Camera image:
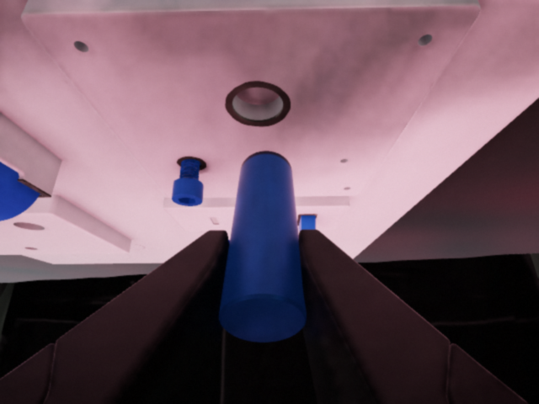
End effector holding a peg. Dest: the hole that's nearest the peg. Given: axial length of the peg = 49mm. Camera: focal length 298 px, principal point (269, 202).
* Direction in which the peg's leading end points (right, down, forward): [0.00, -0.62, 0.78]
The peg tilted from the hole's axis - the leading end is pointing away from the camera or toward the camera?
Away
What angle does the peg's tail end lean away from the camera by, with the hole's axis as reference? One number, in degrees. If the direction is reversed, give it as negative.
-29
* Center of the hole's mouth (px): (257, 106)
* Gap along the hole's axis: 24 mm
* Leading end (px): (266, 172)
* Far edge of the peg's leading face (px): (265, 193)
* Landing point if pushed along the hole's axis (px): (265, 109)
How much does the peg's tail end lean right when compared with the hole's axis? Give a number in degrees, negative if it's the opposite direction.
-1
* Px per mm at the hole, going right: 3.0
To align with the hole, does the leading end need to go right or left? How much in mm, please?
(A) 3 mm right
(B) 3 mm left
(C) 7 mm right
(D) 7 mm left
B
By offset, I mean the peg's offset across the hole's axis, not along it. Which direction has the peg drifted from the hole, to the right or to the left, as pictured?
It has drifted to the right.
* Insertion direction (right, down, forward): [-0.01, -0.92, 0.39]
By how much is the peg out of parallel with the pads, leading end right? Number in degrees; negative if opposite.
-1
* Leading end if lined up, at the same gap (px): (257, 170)
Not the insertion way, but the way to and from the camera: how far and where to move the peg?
2 mm closer to the camera
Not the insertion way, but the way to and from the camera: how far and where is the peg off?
2 mm too far from the camera
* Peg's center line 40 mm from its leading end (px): (264, 279)
